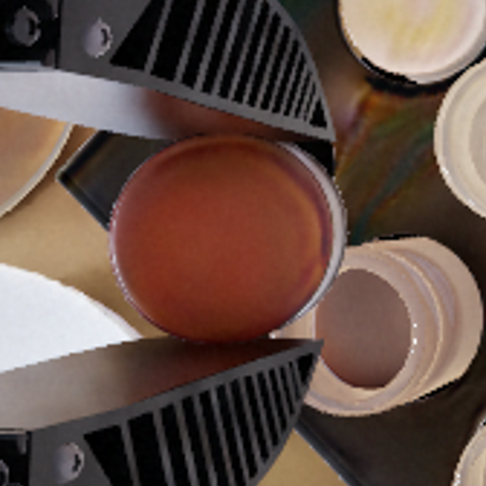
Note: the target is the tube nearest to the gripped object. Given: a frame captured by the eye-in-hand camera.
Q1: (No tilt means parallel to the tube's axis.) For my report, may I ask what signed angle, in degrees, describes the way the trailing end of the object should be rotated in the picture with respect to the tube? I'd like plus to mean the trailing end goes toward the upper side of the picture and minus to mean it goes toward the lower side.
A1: +3°

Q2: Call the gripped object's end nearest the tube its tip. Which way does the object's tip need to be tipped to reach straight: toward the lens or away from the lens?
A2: Toward the lens, by 15°.

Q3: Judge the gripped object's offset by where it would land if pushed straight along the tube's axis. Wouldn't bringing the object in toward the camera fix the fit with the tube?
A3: Yes

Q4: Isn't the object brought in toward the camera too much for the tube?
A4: No

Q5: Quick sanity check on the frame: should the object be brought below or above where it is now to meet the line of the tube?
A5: Below
